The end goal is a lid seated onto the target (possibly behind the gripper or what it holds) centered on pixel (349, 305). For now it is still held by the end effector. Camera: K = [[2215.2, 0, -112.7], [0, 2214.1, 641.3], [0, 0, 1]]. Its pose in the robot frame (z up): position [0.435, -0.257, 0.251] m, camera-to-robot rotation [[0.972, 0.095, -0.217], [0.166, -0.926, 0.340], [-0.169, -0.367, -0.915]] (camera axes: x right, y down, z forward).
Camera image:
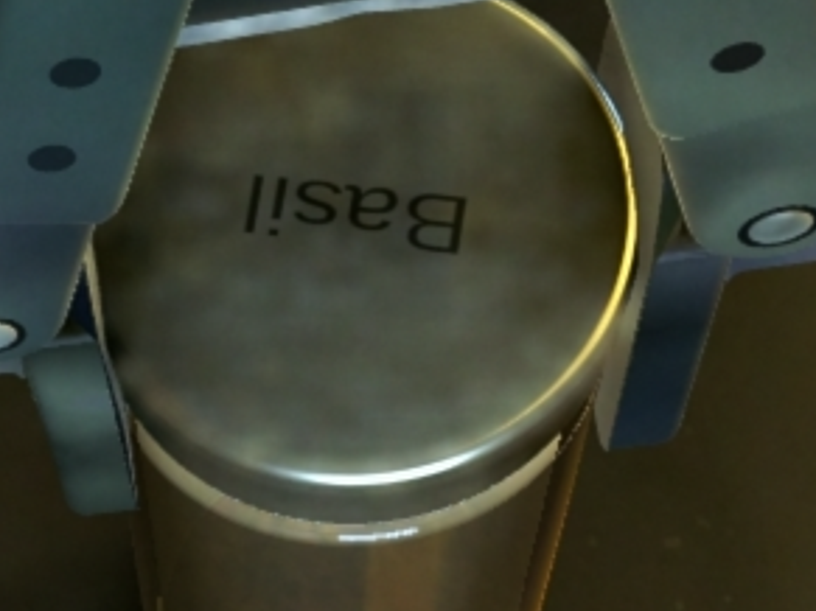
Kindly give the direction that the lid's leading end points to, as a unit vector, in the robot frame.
[0.00, 0.18, -0.98]

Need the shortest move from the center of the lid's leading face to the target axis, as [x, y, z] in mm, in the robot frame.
[-0.1, -0.4, 0.0]

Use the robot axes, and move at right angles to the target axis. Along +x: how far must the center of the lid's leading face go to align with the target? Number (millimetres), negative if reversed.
-0.1

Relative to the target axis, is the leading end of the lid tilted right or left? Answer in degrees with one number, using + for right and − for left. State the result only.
1

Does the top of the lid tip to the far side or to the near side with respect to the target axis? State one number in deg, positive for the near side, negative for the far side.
10

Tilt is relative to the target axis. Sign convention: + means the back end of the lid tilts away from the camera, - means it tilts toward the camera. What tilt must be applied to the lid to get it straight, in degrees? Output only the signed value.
+10

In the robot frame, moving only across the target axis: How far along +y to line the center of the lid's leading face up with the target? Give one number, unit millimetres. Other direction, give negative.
-0.4

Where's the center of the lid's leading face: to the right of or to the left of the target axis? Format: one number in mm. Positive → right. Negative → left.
0.2

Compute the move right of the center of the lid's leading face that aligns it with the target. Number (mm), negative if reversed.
-0.2

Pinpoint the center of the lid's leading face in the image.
(353, 276)

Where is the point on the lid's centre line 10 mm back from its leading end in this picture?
(353, 233)

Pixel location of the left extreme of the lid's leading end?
(95, 274)

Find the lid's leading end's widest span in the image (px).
530 px

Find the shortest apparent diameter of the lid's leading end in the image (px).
486 px

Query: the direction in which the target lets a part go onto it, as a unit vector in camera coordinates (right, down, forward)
[0.17, 0.37, 0.91]

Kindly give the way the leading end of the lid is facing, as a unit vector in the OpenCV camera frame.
[0.20, 0.20, 0.96]

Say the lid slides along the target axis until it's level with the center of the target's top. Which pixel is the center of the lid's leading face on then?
(351, 301)

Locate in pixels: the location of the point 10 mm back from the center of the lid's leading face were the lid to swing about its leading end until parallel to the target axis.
(356, 213)
